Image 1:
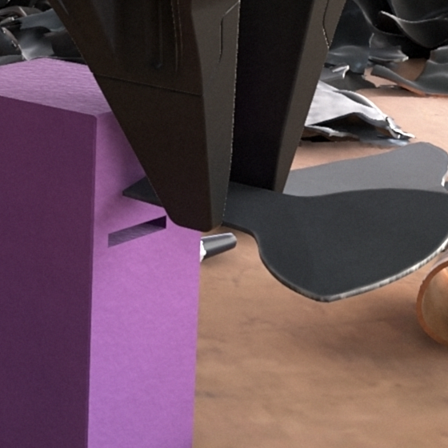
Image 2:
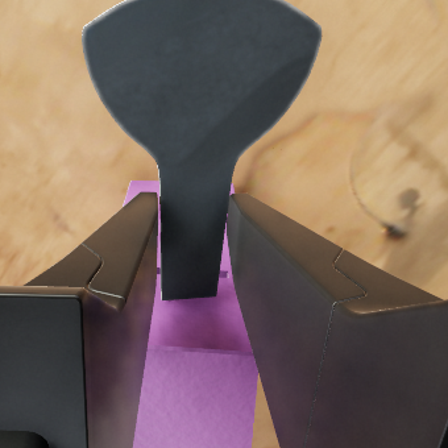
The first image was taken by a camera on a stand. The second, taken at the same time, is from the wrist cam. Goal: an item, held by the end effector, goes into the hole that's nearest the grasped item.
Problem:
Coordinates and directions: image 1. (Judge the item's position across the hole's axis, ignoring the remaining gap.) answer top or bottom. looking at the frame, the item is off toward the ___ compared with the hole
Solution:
top
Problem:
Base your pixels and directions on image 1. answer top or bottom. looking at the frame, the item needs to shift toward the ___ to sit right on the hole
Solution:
bottom
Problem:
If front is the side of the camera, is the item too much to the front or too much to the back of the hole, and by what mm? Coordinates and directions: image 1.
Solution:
Too much to the front, 3.7 mm.
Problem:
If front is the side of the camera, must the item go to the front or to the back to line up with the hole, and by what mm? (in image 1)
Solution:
To the back, 3.7 mm.
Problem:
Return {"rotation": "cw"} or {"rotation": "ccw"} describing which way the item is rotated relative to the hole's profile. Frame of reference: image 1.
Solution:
{"rotation": "ccw"}
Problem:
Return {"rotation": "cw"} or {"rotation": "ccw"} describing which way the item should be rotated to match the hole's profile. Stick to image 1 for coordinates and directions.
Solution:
{"rotation": "cw"}
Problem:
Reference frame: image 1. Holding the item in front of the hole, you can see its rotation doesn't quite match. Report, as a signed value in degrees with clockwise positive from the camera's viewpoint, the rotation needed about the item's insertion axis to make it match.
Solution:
+13 degrees
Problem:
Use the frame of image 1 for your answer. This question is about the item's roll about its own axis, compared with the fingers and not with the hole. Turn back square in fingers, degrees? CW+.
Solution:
+8°
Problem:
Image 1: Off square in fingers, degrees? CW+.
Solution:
-8°
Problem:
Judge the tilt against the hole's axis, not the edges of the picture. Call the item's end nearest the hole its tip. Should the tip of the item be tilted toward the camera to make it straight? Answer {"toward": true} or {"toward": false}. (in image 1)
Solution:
{"toward": true}
